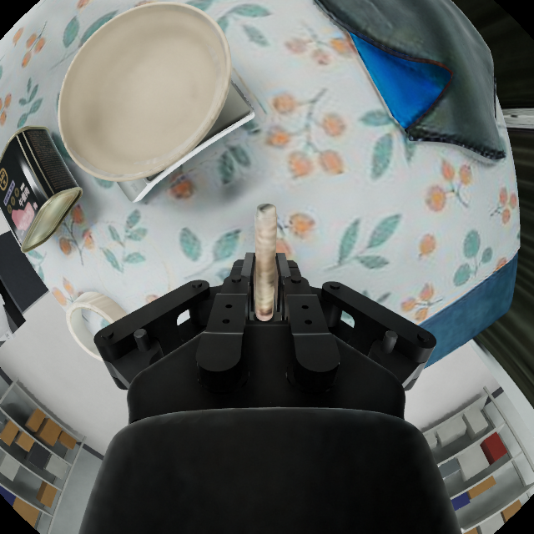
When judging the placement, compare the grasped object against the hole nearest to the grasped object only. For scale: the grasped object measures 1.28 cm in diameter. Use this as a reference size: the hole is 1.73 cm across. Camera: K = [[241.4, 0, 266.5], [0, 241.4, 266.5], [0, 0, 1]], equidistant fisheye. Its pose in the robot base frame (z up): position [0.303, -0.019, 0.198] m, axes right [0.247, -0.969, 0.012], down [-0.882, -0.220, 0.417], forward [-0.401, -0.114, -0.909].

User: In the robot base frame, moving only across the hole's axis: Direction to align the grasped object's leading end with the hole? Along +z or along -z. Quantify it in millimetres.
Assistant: 3.9 mm -z

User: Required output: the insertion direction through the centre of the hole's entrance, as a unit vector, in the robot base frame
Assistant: [-0.97, -0.24, 0.00]

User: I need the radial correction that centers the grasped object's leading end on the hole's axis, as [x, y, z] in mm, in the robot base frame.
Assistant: [0.0, 0.1, -3.9]

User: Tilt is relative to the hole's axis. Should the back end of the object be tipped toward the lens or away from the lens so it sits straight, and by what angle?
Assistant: Away from the lens, 9°

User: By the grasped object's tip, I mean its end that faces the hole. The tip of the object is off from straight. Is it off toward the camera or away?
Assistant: away

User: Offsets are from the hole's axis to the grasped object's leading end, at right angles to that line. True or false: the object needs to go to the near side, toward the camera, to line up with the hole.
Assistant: False

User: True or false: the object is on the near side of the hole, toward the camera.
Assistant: True

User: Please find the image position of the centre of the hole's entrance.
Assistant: (264,317)

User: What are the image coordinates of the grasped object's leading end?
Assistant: (264,317)

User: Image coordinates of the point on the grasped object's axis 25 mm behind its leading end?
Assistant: (264,292)

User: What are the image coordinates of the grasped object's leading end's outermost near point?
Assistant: (264,322)

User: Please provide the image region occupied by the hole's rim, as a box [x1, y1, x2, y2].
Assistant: [252, 310, 275, 323]

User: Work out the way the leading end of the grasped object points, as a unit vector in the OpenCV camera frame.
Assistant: [-0.02, 0.83, 0.56]

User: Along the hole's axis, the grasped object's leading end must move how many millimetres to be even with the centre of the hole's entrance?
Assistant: 2.4 mm

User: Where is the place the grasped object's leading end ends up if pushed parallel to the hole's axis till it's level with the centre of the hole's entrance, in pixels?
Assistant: (264,320)
